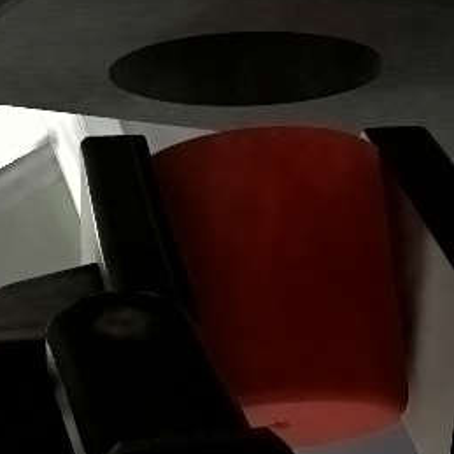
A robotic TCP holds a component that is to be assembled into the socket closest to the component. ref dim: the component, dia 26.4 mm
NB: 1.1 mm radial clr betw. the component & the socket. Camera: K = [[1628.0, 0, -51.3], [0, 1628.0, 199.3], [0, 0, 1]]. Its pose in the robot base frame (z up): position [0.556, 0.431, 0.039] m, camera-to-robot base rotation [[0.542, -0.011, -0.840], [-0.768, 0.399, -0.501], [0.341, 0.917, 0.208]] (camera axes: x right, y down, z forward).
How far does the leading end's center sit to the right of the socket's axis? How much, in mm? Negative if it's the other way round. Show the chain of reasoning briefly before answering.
Leading end at [252, 174], socket at [244, 72]
Gap along the axis ≈ 11.0 mm
Pushed straight in, it lands at [250, 71]
Its miss has a component of 5.3 px to the right
Scale that way ≈ 9.72 px/mm
Offset = 5.3 / 9.72 = 0.5 mm
=> 0.5

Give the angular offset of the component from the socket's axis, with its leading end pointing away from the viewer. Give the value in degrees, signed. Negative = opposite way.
8

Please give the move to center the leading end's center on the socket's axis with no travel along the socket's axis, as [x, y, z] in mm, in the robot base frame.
[-0.4, 0.3, -0.1]

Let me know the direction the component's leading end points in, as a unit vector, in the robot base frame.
[-0.30, -0.52, -0.80]

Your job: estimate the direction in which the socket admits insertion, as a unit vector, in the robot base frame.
[-0.15, -0.50, -0.85]

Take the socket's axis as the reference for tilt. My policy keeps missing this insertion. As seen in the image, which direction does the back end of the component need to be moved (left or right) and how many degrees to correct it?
Left, 5 degrees

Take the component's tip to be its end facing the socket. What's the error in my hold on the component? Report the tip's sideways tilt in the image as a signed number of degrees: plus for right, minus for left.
-5°

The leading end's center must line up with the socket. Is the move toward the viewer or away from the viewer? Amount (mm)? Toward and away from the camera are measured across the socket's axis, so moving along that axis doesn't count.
0.1 mm away
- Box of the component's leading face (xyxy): [124, 124, 382, 217]
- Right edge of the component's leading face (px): [383, 161]
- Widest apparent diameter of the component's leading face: 260 px
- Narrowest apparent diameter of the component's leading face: 90 px
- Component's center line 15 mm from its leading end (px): [267, 314]
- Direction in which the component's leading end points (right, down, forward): [-0.04, -0.94, 0.35]
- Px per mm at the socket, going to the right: 9.7
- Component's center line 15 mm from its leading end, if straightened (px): [255, 318]
